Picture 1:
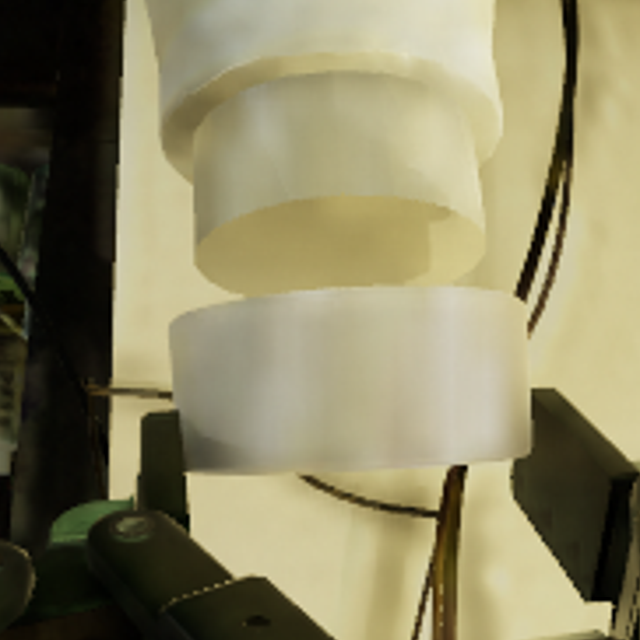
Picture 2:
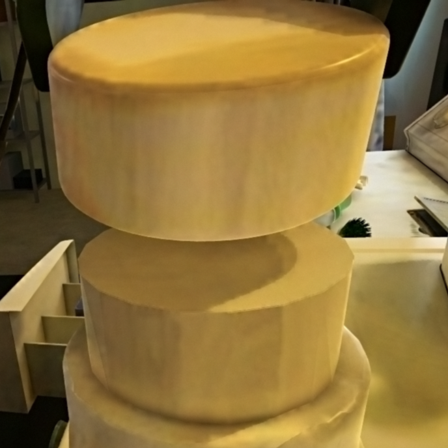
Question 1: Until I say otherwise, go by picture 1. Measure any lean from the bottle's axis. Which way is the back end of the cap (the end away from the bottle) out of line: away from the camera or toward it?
Away from the camera
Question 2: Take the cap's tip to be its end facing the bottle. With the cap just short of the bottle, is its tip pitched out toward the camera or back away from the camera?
Out toward the camera
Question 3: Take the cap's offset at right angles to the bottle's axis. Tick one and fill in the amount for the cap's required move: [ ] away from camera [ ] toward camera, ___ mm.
Away from camera, 11.2 mm
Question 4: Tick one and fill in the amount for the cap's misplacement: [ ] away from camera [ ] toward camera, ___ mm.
Toward camera, 11.2 mm
